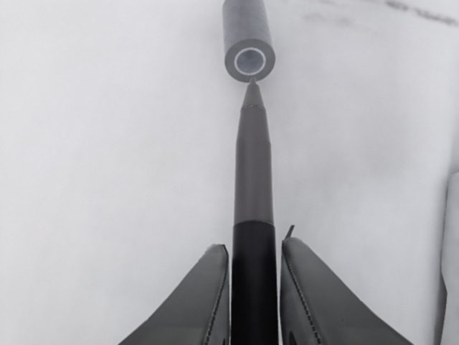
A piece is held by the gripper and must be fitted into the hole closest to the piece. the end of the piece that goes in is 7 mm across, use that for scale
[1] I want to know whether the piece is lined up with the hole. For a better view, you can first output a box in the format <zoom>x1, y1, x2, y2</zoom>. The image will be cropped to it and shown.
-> <zoom>150, 0, 340, 190</zoom>
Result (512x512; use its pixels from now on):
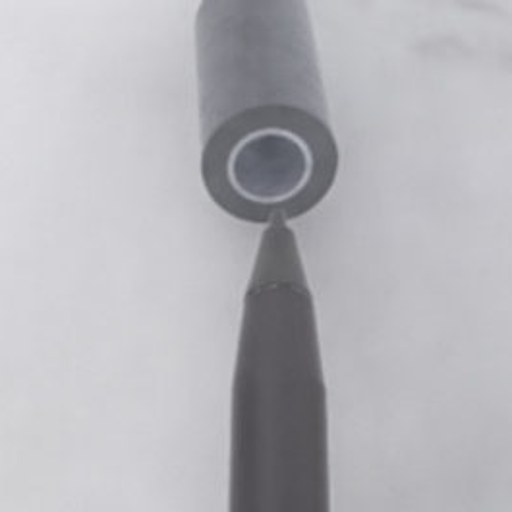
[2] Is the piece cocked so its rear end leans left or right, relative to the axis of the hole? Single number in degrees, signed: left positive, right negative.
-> +5
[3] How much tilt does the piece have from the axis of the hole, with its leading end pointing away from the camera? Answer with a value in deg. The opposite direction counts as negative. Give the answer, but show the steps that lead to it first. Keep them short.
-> If it were straight, the piece would be seen about 36° from end-on
It's seen about 50° from end-on
Its rear end leans 50 - 36 = 14° away from the camera, so its leading end points towards the camera
Final answer: -14
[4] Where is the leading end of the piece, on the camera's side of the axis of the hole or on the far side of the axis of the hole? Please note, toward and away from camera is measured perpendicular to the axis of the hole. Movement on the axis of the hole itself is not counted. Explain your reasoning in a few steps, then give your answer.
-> Leading end at (277, 208), hole at (269, 166)
Gap along the axis ≈ 11.8 mm
Pushed straight in, it lands at (269, 144)
Its miss has a component of 21.9 px towards the camera
Scale that way ≈ 7.84 px/mm
Offset = 21.9 / 7.84 = 2.8 mm
Final answer: camera's side
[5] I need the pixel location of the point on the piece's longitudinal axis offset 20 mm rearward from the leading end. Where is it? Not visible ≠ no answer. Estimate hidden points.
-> (278, 377)
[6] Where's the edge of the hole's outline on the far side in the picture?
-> (273, 197)
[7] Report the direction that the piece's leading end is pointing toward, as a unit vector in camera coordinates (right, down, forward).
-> [0.02, -0.90, 0.43]
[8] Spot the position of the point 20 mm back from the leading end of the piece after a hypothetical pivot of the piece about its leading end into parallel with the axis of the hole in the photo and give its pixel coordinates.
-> (294, 341)
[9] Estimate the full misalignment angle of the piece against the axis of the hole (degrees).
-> 15°
